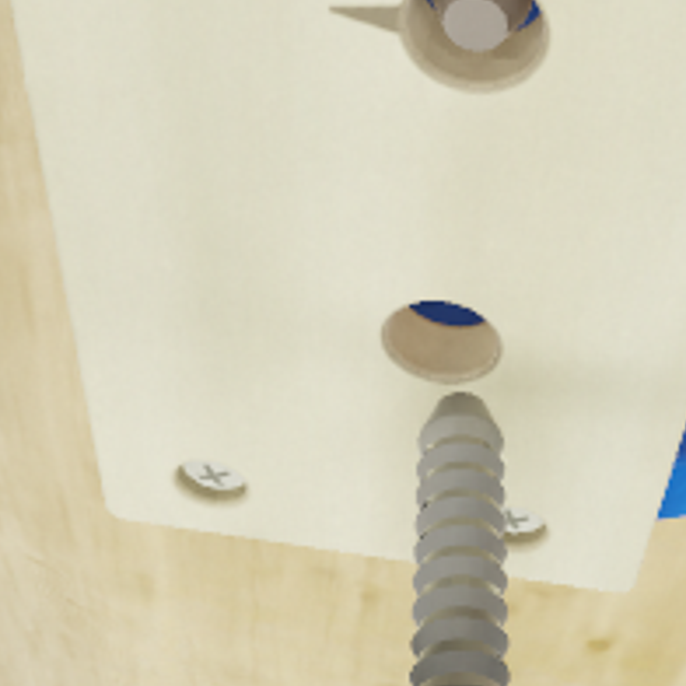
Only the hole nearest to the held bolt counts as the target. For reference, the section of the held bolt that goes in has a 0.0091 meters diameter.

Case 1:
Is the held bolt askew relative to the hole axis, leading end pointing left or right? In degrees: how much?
7° left
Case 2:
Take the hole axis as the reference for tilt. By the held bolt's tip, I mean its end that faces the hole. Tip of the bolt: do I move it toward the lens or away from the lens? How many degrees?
Toward the lens, 2°
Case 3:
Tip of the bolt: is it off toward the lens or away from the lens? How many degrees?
Away from the lens, 2°
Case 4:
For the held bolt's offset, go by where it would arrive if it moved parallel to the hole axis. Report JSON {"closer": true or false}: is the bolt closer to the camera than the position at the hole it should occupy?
{"closer": false}
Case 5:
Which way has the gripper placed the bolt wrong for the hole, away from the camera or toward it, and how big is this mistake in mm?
Away from the camera, 3.9 mm.
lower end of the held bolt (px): [461, 409]
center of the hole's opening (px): [441, 344]
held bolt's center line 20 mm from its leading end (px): [460, 565]
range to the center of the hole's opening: 14.9 cm
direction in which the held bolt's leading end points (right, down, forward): [-0.04, -0.72, 0.69]
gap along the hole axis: 5.2 mm
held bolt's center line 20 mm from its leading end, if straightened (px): [433, 567]
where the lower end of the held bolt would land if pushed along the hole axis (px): [467, 372]
